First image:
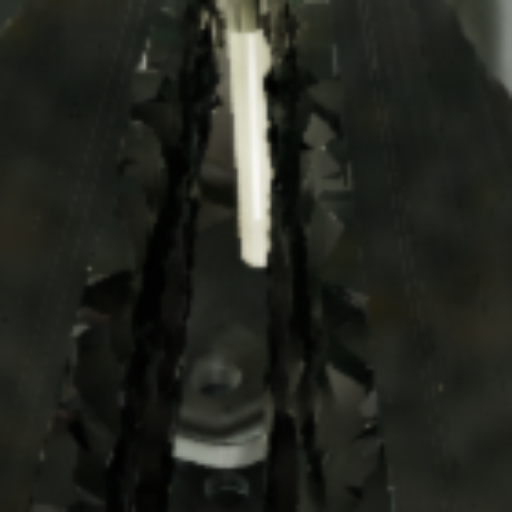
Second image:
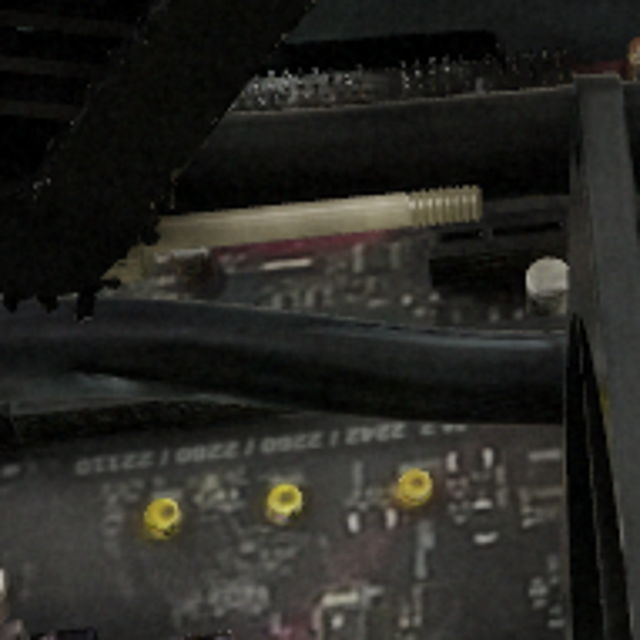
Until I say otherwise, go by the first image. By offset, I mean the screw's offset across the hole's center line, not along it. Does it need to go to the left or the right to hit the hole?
left

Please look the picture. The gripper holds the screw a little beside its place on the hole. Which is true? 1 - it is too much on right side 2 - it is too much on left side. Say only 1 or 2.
1

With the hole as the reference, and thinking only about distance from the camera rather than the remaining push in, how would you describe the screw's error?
Further from the camera than the target

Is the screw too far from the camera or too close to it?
Too far from the camera, by 7.1 mm.
